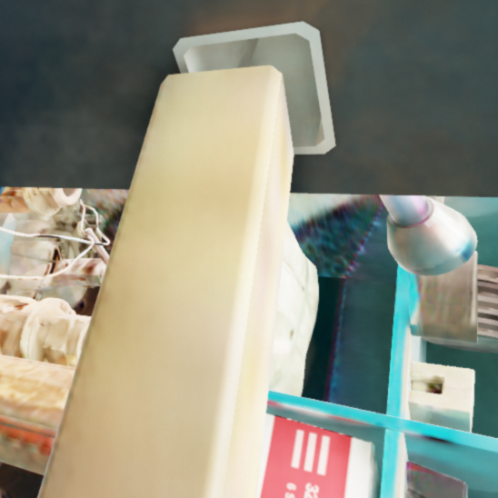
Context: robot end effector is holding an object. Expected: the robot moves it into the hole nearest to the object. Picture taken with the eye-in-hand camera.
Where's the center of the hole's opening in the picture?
(254, 97)
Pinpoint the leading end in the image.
(230, 112)
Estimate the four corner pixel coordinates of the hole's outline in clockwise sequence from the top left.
(181, 47), (307, 31), (325, 146), (213, 148)
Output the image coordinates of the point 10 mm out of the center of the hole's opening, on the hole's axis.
(237, 155)
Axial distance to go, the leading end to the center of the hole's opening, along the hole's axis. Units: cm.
0.4 cm
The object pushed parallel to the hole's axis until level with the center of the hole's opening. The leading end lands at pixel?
(236, 92)
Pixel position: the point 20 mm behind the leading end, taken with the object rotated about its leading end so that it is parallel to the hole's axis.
(186, 243)
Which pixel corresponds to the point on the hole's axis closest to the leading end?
(248, 117)
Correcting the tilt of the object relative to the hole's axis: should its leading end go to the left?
no
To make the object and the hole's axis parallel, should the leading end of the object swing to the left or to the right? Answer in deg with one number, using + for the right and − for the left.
5
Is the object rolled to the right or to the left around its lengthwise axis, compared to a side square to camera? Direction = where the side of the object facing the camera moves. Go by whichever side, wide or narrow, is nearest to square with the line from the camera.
left
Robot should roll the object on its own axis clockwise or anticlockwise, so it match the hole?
anticlockwise
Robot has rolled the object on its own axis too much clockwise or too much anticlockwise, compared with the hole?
clockwise
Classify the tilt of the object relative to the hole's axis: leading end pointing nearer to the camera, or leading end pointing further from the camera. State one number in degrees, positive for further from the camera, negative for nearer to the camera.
-2
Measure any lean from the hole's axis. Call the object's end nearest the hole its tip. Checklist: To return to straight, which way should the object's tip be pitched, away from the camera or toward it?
The tip should be pitched 2° away from the camera.
